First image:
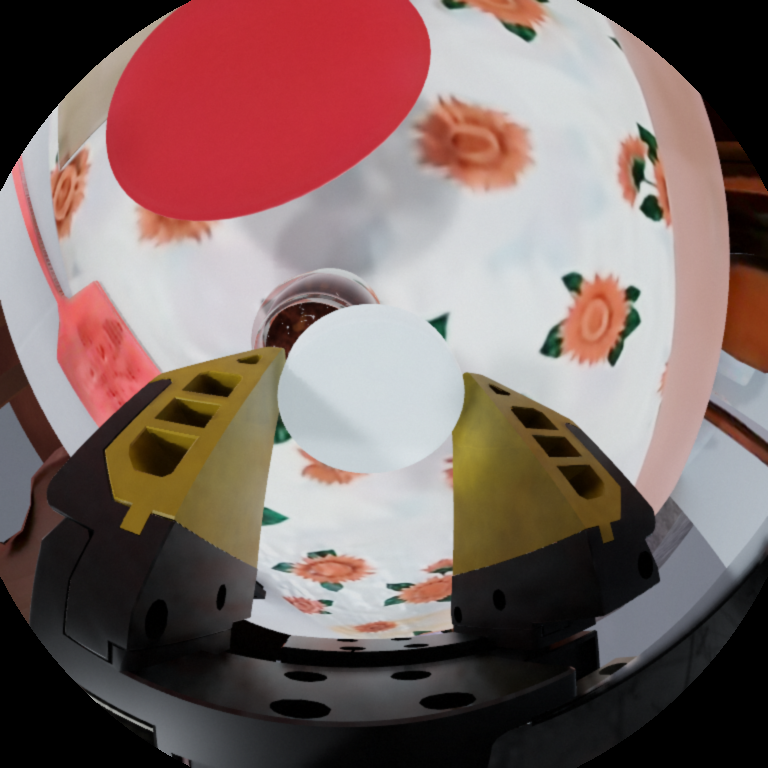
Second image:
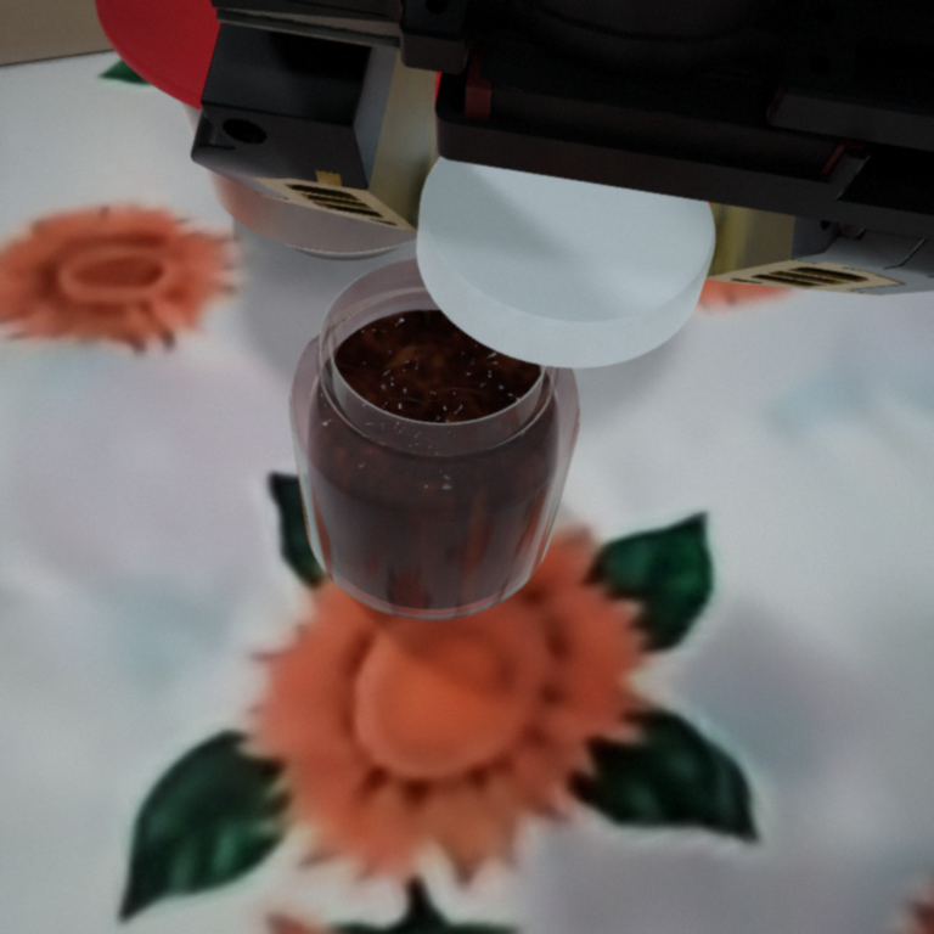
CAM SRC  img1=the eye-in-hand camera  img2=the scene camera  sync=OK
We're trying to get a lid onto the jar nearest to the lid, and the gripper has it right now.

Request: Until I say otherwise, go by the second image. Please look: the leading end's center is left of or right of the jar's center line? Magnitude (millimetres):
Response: Right, 23 mm

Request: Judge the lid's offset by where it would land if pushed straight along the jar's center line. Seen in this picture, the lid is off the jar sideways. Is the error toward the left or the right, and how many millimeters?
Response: Toward the right, 23 mm

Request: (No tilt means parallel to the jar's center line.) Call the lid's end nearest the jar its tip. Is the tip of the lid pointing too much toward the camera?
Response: No

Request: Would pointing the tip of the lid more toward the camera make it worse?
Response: No

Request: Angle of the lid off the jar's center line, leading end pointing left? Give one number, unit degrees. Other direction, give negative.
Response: 1
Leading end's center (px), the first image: (370,389)
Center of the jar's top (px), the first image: (312,360)
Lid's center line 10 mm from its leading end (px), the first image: (372,407)
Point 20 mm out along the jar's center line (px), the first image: (303,381)
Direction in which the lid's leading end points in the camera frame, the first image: [-0.08, -0.52, 0.85]
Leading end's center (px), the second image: (560,252)
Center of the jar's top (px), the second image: (439,336)
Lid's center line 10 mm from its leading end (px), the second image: (568,215)
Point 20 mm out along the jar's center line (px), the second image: (443,265)
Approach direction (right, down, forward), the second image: [-0.06, 0.60, 0.80]
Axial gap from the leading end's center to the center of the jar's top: 25 mm
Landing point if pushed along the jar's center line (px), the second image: (545,341)
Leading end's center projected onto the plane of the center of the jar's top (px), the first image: (368,361)

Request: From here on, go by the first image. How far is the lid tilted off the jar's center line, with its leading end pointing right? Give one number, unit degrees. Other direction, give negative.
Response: -2

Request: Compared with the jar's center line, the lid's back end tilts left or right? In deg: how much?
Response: Right, 2 degrees

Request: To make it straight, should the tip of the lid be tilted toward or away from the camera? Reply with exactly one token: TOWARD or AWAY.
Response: AWAY

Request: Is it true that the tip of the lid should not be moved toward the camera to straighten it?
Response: Yes
